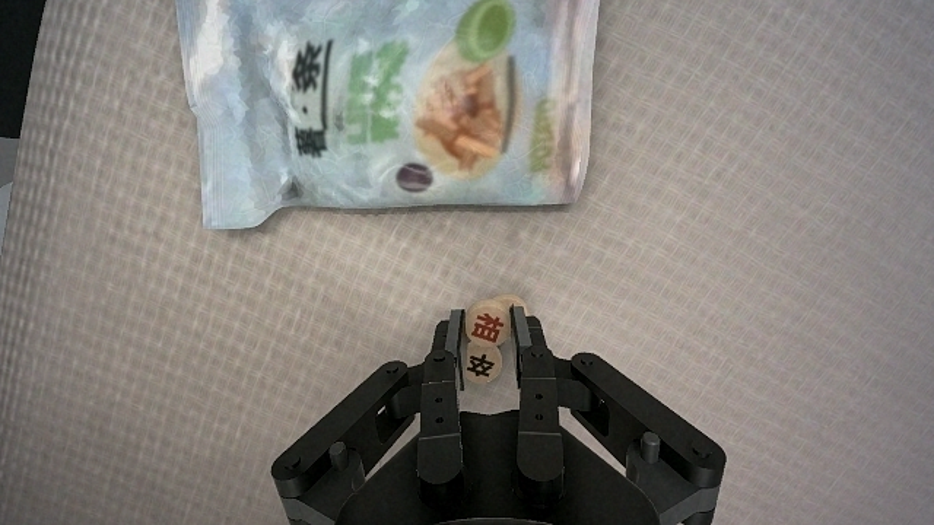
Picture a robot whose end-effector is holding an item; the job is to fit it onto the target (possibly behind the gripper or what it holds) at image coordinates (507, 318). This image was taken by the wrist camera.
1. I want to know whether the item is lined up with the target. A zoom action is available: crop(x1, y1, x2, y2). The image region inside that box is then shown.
crop(410, 230, 560, 380)
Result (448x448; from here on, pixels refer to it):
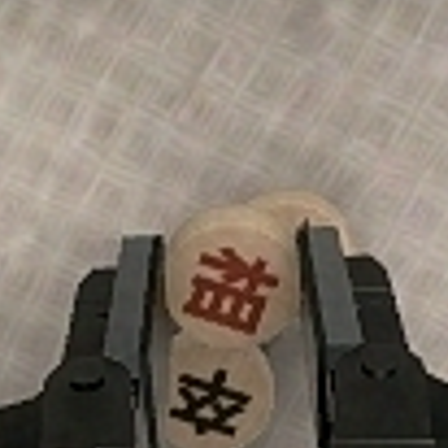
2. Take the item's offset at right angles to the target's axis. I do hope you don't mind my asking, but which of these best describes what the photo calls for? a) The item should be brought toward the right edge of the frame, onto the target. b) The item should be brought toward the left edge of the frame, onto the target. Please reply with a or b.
a
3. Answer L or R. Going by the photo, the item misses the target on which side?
L
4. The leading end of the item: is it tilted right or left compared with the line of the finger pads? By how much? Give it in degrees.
0°
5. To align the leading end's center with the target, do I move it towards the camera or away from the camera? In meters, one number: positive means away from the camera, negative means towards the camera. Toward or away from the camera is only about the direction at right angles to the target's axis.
0.0049
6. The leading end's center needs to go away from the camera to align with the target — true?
Yes
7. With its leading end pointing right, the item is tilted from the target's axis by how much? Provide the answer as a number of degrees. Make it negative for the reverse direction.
1
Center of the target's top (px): (290, 263)
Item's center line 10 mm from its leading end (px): (232, 286)
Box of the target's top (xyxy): [227, 203, 353, 322]
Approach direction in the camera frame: [0.03, -0.20, 0.98]
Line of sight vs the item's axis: 22°
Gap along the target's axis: 0.0100 m
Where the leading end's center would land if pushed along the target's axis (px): (231, 245)
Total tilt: 3°
